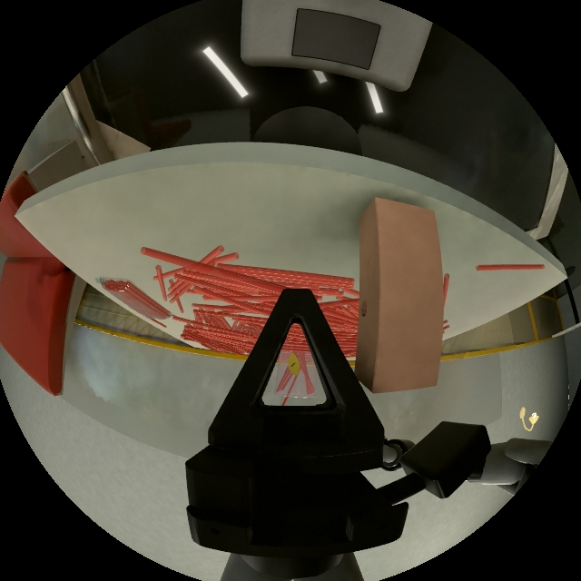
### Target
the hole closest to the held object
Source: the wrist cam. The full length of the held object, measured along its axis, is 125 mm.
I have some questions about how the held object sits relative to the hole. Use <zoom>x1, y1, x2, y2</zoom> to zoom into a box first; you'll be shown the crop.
<zoom>270, 240, 410, 380</zoom>
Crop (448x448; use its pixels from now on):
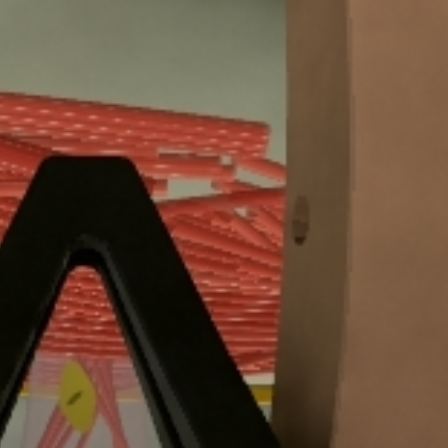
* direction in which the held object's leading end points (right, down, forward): [0.96, 0.27, -0.11]
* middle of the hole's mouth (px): (300, 219)
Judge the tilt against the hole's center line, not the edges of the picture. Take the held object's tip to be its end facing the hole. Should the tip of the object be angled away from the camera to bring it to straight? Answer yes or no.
yes
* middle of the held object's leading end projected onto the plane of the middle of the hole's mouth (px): (298, 202)
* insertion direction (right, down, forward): [1.00, 0.06, 0.00]
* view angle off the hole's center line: 70°
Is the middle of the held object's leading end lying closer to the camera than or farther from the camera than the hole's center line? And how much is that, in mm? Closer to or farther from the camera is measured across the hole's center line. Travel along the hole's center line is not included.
farther, 1.6 mm
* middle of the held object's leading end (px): (151, 194)
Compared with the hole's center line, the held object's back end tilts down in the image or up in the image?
up
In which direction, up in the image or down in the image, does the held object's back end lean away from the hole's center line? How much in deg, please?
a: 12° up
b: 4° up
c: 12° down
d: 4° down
a
